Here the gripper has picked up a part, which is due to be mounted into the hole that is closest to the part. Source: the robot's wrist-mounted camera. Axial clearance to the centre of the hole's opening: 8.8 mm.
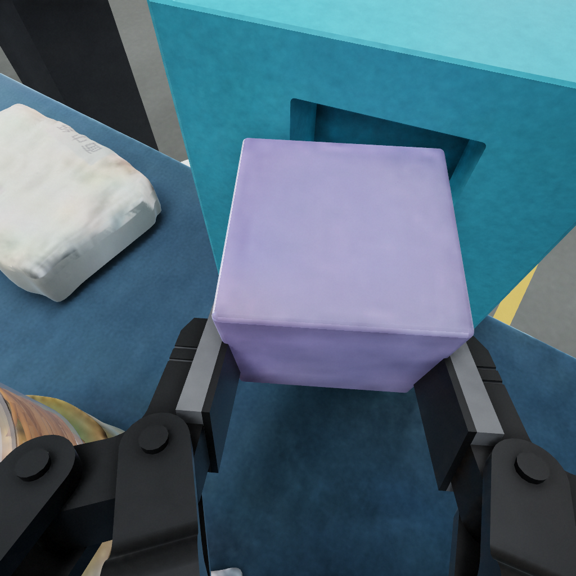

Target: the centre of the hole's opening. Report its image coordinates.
(367, 190)
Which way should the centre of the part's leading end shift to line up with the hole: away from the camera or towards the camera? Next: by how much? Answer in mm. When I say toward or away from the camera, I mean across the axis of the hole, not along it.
1.4 mm towards
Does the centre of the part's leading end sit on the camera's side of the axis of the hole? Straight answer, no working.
no
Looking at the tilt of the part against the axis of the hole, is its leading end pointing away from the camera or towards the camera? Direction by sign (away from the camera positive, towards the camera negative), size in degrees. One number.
-2
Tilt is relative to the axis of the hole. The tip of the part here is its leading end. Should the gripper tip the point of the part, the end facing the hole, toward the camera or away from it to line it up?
Away from it
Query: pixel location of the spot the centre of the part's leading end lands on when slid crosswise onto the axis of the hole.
(359, 210)
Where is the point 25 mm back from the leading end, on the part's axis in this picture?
(331, 275)
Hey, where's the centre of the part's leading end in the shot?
(333, 204)
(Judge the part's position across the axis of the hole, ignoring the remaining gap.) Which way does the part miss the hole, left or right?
left
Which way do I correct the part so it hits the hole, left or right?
right
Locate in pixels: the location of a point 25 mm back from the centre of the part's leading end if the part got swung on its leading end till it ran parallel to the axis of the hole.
(307, 268)
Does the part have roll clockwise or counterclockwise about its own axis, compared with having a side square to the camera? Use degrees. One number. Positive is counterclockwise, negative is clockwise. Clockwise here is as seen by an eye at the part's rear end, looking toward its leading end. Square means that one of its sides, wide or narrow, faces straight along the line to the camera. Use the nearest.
-4
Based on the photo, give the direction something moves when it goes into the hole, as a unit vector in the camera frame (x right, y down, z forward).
[0.34, -0.81, 0.48]
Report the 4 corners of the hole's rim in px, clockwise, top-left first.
(290, 97), (487, 143), (424, 260), (288, 221)
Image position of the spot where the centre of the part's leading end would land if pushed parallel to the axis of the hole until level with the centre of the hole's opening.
(341, 184)
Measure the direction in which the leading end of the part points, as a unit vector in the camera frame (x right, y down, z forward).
[0.07, -0.89, 0.45]
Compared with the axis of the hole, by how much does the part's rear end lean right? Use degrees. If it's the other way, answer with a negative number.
16
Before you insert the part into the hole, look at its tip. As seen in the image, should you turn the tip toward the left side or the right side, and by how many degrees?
The right side, 16 degrees
